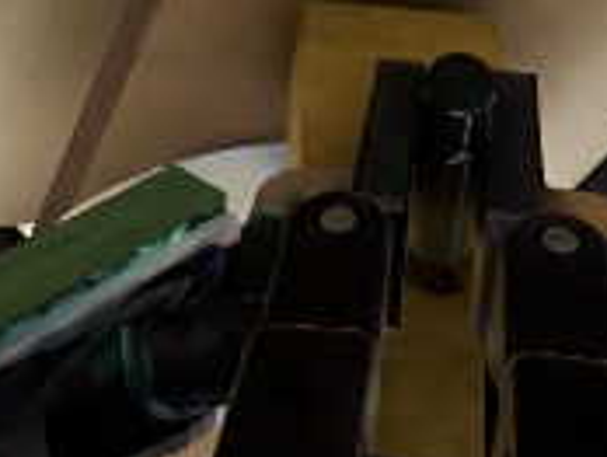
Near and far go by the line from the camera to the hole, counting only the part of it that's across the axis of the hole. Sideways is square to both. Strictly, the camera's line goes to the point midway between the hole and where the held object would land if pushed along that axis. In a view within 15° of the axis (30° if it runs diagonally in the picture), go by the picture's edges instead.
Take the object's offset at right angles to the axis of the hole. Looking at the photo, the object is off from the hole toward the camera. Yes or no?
No
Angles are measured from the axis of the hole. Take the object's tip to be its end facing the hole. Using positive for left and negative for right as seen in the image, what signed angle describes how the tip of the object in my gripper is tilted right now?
-6°
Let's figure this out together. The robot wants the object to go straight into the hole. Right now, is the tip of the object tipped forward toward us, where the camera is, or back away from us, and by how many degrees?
Back away from us, 11 degrees.
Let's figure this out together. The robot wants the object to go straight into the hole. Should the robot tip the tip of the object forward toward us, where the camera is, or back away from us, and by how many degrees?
Forward toward us, 11 degrees.
